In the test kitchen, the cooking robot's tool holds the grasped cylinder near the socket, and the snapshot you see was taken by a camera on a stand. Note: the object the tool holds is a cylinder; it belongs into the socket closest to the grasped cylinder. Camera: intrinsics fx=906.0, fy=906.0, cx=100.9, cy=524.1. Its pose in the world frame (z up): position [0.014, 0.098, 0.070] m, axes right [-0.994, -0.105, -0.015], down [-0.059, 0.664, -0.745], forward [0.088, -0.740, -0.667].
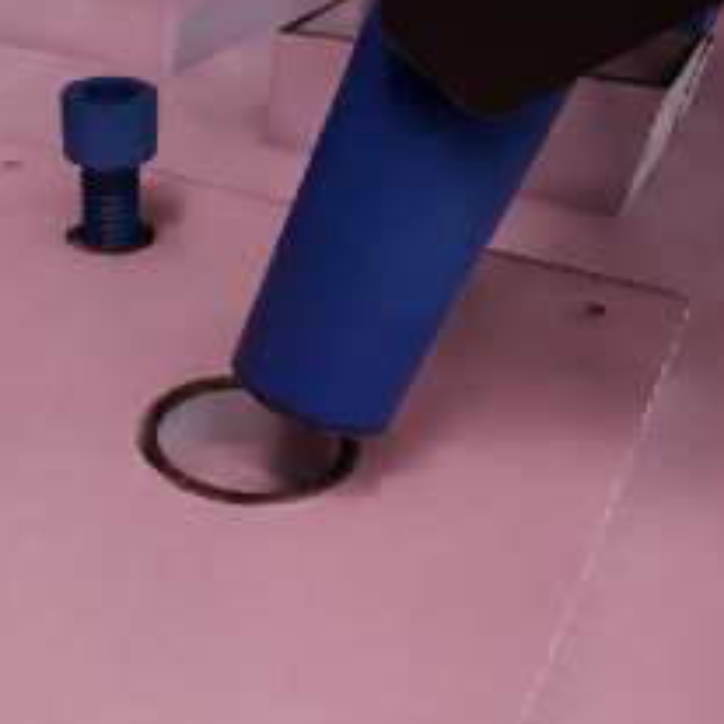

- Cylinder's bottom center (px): [309, 392]
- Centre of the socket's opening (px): [248, 434]
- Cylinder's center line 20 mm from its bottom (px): [411, 173]
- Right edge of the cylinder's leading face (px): [391, 422]
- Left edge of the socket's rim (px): [157, 423]
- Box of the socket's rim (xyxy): [157, 384, 341, 492]
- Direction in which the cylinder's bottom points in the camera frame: [-0.27, 0.78, 0.57]
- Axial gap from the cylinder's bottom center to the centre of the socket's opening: 8.6 mm
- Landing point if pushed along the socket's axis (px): [297, 466]
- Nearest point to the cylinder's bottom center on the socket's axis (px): [256, 361]

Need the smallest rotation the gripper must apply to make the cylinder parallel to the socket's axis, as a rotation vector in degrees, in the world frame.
[-7, 16, 0]

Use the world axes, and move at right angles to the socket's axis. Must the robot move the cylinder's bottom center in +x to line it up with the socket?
Yes

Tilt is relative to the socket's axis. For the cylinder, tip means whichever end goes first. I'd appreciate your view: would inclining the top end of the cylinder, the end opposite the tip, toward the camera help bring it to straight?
Yes

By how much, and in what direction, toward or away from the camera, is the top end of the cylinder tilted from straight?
9° away from the camera

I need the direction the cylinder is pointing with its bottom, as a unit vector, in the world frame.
[0.27, 0.12, -0.95]

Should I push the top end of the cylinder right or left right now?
Left

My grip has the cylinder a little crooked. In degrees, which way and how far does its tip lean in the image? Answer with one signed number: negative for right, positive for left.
15°

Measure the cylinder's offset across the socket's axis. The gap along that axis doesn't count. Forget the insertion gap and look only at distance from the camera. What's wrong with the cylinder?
Too close to the camera.

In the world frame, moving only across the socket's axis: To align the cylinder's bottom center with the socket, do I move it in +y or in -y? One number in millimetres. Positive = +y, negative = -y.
-4.9
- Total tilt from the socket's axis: 17 deg
